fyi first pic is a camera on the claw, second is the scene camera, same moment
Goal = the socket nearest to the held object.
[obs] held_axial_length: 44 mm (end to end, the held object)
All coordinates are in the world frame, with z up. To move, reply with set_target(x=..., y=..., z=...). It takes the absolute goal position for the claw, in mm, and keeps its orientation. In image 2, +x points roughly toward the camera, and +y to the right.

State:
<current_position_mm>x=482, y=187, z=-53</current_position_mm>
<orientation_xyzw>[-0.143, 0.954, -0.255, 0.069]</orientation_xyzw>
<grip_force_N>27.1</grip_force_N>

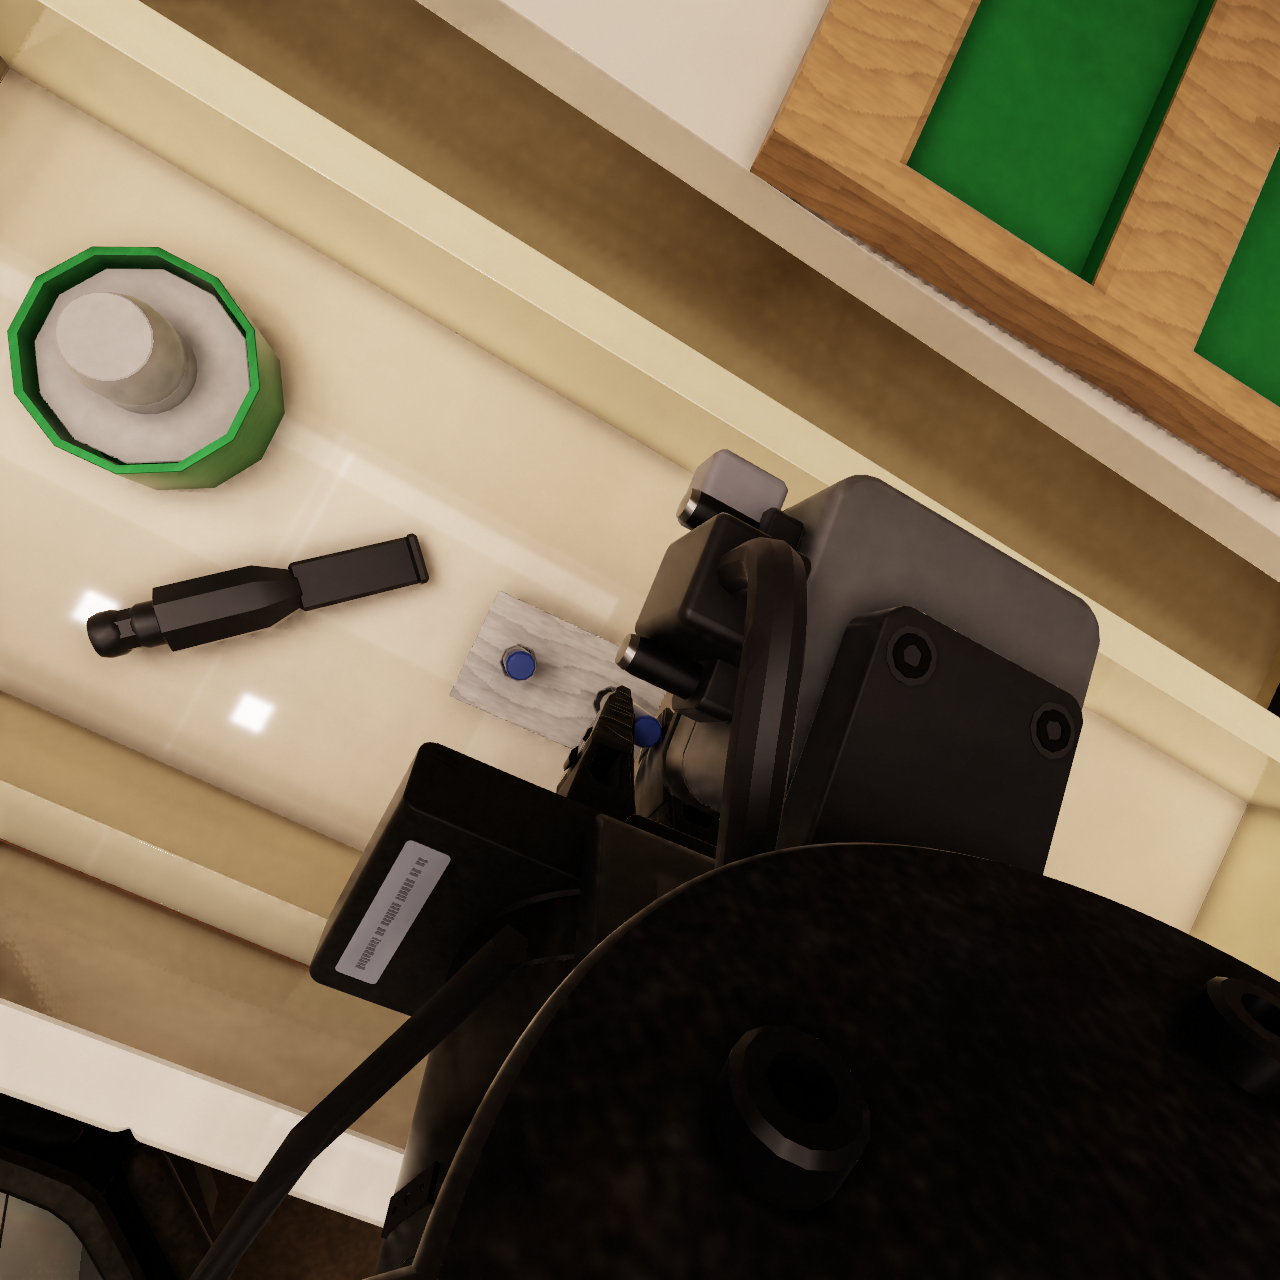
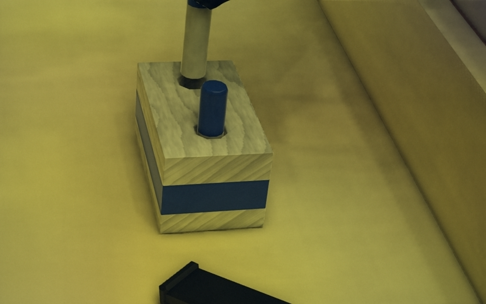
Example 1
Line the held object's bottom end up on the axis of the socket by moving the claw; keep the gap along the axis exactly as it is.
set_target(x=482, y=187, z=-53)
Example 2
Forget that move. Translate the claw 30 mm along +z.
set_target(x=482, y=187, z=-23)
